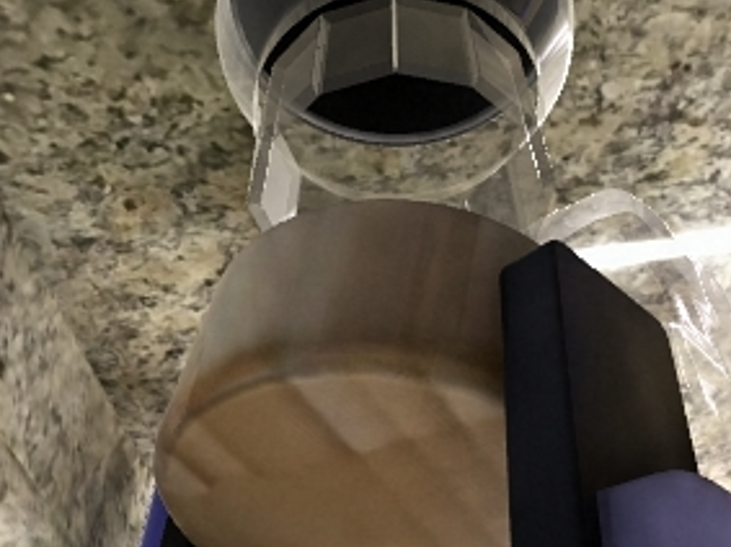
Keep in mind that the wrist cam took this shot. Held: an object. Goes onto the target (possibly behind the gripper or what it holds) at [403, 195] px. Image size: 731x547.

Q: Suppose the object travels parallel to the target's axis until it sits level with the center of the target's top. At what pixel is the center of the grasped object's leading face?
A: (404, 245)
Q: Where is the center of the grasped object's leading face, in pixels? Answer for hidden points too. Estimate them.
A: (407, 344)
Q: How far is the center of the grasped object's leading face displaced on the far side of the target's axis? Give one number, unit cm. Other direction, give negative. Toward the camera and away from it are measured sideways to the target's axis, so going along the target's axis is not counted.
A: 0.9
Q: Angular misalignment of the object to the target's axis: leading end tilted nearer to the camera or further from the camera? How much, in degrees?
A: Nearer, 2 deg
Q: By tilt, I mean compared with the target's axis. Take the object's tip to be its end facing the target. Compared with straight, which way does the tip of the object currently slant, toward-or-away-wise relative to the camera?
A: Toward the camera
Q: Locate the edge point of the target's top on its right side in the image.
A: (554, 190)
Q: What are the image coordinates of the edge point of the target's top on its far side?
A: (406, 306)
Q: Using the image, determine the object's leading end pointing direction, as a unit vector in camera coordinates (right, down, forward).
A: [0.06, -0.58, 0.81]
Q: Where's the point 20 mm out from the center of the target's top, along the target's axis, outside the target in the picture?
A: (406, 295)
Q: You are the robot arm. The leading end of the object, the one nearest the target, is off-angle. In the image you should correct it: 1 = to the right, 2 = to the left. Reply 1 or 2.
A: 2
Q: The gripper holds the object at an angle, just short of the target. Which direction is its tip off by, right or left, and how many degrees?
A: Right, 8 degrees
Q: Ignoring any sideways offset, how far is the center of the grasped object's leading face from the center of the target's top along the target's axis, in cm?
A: 1.9 cm
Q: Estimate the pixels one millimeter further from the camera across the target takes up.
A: 5.6
